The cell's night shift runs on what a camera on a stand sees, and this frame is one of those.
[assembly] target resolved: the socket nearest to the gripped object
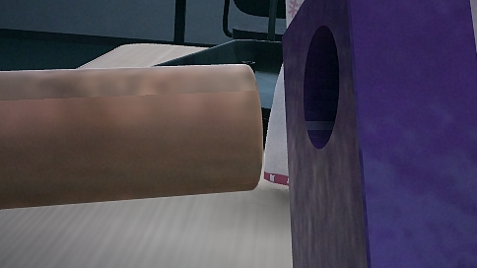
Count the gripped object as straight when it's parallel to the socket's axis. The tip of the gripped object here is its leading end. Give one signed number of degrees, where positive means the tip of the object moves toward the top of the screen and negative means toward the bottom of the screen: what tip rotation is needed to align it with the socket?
-4
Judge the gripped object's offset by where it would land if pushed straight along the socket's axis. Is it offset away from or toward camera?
Toward
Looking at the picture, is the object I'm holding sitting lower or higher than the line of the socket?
lower
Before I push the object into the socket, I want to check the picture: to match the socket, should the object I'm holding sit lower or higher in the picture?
higher
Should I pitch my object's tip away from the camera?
Yes.
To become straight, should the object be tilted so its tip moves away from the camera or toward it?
It should be tilted so its tip moves away from the camera.
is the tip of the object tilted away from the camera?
no
